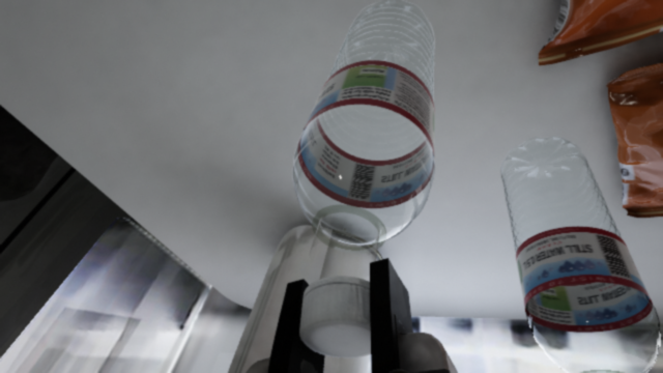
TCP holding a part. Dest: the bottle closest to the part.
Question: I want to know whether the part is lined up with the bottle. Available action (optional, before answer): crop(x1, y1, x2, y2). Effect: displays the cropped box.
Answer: crop(260, 143, 490, 373)
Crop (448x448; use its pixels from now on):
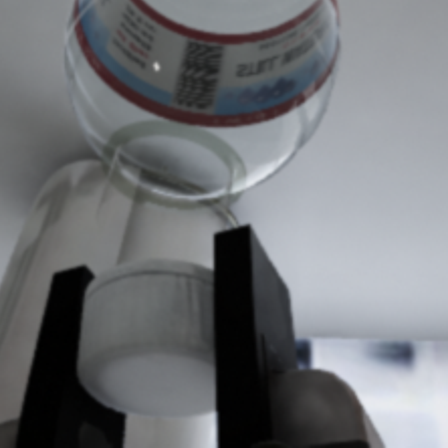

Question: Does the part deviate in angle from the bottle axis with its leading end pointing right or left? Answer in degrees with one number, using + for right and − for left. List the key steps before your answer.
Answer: Leading end at (162, 304)
10 mm back along its center line: (161, 357)
If it were straight, that would be at (152, 359)
The difference has a component of 8.5 px right
At about 5.92 px/mm, that's 8.5 / 5.92 = 1.4 mm
Its rear end leans asin(1.4 / 10) = 8° that way, so its leading end points left
Answer: -8

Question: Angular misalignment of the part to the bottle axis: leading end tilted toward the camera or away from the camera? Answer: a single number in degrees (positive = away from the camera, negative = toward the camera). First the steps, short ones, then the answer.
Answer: If it were straight, the part would be seen about 65° from end-on
It's seen about 59° from end-on
Its rear end leans 65 - 59 = 6° toward the camera, so its leading end points away from the camera
Answer: 6

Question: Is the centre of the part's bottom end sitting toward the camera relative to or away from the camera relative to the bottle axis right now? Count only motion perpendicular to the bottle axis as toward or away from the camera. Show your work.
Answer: Leading end at (162, 304), bottle at (171, 174)
Gap along the axis ≈ 25.0 mm
Pushed straight on, it lands at (185, 191)
Its miss has a component of 13.7 px away from the camera
Scale that way ≈ 2.85 px/mm
Offset = 13.7 / 2.85 = 4.8 mm
Answer: Away

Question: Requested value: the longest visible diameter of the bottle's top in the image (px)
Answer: 148 px

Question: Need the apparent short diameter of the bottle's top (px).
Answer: 86 px

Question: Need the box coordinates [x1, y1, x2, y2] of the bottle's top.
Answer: [100, 126, 245, 216]

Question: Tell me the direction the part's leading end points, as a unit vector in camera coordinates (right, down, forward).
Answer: [0.06, -0.66, 0.75]

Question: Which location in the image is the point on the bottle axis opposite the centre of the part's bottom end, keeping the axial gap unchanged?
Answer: (146, 288)
